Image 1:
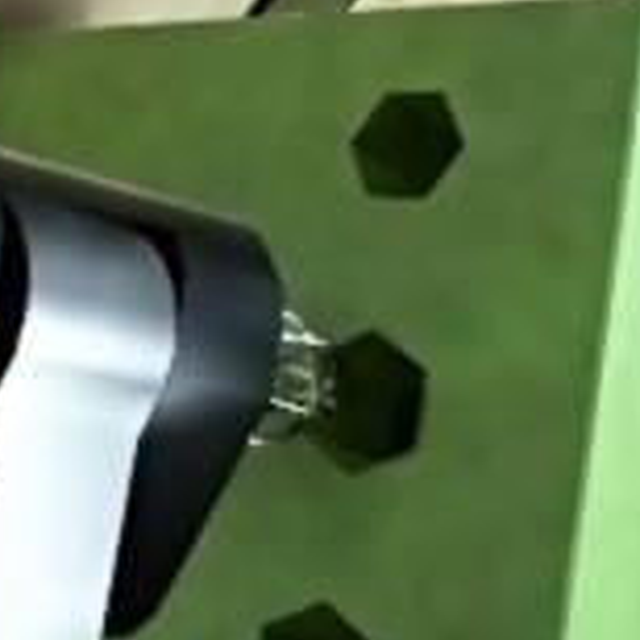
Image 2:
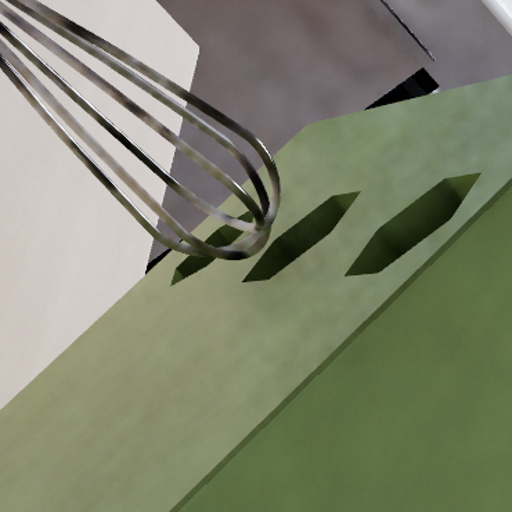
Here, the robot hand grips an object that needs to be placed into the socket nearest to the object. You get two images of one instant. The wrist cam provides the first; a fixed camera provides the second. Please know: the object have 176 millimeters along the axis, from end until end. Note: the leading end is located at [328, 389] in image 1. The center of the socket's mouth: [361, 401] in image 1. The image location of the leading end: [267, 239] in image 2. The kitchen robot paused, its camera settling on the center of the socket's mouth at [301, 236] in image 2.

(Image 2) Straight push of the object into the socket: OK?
No. Swing the object's tail end 10° to the right and 7° further from the camera, pivoting on its leading end. Shift the object 3.5 mm to the right. Then slide it straight in.
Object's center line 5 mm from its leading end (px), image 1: [300, 381]
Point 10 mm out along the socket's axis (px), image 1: [318, 383]
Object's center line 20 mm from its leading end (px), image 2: [150, 141]
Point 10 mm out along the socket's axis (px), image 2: [252, 177]
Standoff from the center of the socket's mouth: 2.6 mm
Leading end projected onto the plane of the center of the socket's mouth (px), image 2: [280, 254]
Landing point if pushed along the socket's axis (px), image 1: [338, 393]
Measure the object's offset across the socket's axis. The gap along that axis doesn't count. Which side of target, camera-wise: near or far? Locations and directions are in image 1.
Far.
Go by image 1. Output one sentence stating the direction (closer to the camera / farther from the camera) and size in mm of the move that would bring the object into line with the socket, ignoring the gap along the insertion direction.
Move it 3.5 mm closer to the camera.
